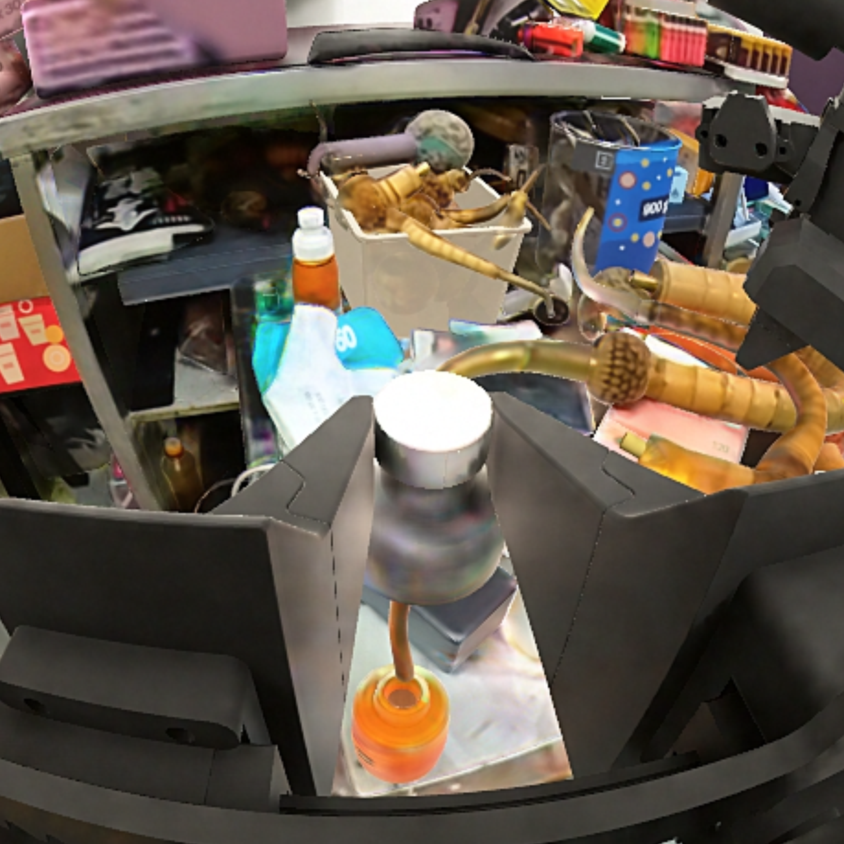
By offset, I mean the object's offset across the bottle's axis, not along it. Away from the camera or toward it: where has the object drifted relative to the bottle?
Toward it

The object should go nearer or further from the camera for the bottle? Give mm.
Further, 2 mm.

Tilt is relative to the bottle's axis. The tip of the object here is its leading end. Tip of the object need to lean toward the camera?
No

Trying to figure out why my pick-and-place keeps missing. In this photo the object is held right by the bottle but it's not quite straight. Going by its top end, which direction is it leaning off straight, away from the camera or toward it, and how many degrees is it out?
Away from the camera, 2°
